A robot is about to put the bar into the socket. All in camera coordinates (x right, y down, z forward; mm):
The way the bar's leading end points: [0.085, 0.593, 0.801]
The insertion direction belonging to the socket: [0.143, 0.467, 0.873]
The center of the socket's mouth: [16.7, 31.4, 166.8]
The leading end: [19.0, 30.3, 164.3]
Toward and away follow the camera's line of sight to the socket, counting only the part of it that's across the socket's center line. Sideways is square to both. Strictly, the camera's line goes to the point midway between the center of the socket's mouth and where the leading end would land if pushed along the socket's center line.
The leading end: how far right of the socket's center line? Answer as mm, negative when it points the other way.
3
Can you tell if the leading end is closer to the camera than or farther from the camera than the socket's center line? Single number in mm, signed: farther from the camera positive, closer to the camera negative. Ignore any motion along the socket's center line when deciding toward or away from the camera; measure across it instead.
0
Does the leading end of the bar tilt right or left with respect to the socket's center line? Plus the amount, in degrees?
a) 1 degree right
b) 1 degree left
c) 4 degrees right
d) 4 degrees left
d
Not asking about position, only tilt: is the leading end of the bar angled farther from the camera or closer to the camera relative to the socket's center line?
closer
